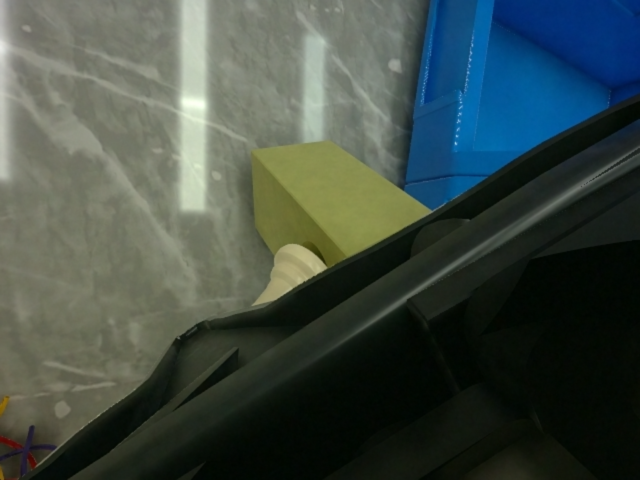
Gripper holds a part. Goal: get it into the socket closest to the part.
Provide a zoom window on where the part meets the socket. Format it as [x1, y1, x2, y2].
[250, 150, 420, 320]
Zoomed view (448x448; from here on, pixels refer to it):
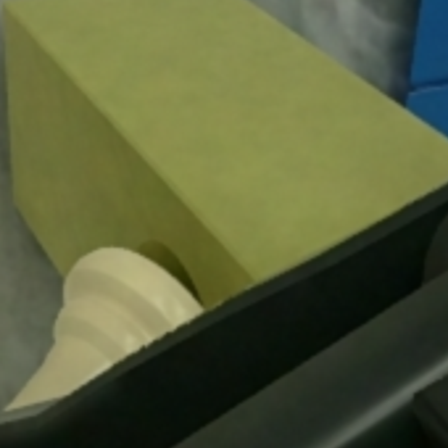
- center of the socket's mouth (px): (171, 334)
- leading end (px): (156, 323)
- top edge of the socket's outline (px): (144, 241)
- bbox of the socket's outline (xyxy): [130, 240, 218, 429]
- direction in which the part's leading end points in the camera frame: [0.64, -0.56, 0.52]
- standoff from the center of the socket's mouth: 6 mm
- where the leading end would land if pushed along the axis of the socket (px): (200, 311)
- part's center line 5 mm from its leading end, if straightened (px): (120, 334)

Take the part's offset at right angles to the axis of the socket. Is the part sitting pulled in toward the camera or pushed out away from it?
Pulled in toward the camera, 12 mm.

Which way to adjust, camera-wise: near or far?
Far.

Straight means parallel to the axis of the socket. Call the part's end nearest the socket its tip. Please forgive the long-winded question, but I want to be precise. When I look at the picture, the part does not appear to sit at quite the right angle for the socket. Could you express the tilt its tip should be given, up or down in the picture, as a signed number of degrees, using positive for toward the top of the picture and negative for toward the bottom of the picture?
-24°

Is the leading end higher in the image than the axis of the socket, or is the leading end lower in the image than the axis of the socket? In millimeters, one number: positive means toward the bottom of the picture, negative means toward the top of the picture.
-2

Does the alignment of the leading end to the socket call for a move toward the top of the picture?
no

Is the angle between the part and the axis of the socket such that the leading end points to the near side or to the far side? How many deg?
far side, 8 degrees

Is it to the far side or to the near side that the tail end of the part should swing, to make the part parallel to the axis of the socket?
far side
